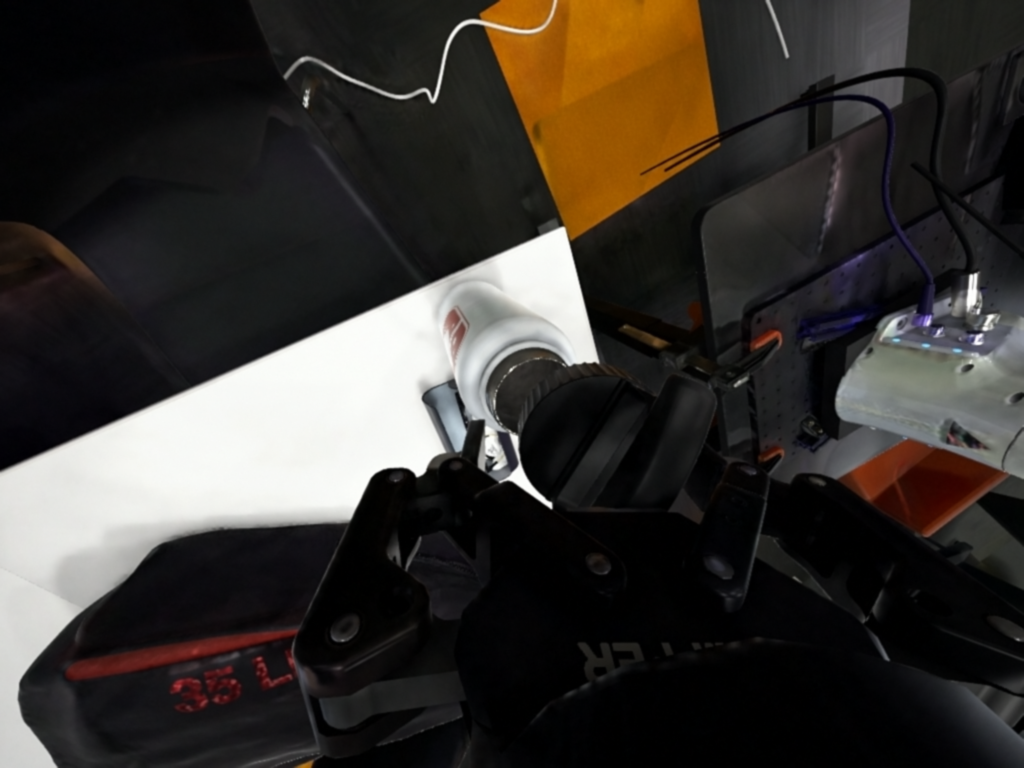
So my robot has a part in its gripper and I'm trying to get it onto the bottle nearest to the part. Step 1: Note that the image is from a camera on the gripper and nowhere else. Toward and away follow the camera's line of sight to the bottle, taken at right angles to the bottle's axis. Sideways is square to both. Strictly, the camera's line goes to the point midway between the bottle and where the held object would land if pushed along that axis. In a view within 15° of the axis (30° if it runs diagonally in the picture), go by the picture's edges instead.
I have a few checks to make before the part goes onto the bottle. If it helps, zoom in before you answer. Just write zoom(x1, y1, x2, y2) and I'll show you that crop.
zoom(460, 230, 780, 550)
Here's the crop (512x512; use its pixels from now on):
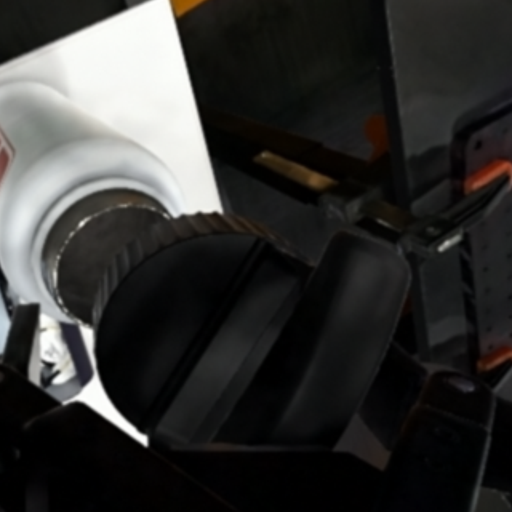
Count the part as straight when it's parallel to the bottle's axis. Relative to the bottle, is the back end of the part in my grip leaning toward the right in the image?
No
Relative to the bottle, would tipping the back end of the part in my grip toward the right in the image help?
Yes
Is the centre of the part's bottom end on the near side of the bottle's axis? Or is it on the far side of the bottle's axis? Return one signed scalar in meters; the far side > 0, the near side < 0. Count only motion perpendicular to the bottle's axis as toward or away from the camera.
-0.0005
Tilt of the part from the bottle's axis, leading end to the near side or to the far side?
Far side
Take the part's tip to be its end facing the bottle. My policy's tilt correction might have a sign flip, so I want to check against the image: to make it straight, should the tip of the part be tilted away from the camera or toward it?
The tip should be tilted toward the camera.
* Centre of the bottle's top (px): (122, 271)
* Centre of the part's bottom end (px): (200, 314)
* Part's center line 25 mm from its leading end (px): (220, 354)
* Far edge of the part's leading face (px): (255, 388)
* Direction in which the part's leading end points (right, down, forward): [0.00, -0.32, 0.95]
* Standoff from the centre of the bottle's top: 0.0476 m
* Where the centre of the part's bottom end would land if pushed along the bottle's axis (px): (145, 252)
